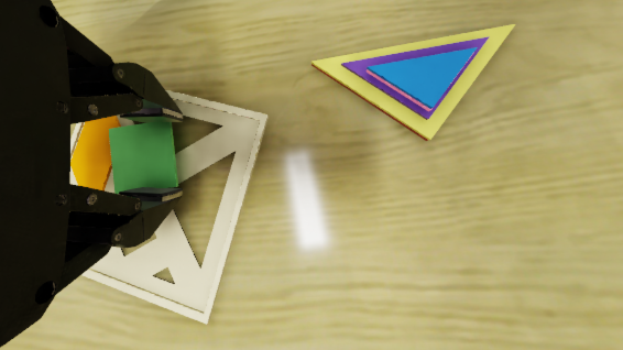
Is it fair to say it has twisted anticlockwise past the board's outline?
Yes
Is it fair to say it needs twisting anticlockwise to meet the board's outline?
No
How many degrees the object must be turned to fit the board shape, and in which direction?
22° clockwise
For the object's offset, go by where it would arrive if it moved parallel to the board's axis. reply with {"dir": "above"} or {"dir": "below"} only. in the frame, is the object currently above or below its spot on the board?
{"dir": "above"}
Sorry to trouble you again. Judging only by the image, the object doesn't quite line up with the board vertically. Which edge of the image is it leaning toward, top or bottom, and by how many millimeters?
Top, 19 mm
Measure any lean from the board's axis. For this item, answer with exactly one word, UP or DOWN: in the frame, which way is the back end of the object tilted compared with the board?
DOWN
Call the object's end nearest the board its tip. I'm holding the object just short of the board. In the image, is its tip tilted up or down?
Up
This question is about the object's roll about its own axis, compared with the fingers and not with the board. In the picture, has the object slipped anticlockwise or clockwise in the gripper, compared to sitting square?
anticlockwise
